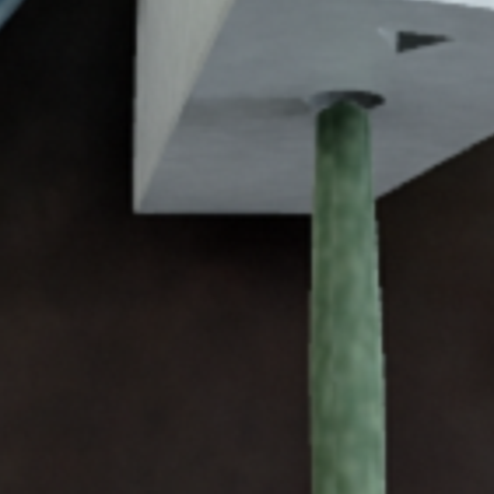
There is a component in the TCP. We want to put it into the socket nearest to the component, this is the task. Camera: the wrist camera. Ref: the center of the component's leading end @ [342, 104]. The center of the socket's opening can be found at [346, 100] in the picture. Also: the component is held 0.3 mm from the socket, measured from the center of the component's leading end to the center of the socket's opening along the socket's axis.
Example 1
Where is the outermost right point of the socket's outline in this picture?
[386, 100]
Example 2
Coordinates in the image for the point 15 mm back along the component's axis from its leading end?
[345, 288]
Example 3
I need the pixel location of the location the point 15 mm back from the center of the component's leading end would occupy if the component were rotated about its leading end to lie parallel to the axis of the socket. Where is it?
[341, 294]
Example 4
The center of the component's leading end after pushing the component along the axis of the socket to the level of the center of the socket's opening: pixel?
[342, 101]
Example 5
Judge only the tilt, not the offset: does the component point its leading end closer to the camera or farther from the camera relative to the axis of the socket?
Farther
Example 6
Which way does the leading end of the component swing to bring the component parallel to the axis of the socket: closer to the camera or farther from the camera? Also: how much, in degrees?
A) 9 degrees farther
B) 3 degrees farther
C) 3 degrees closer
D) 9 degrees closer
D
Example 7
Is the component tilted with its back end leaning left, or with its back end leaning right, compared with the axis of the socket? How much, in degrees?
1 degree right
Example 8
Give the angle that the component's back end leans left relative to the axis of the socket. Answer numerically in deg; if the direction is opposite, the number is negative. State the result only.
-1
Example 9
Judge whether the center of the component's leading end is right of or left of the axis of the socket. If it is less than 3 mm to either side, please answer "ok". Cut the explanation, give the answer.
ok
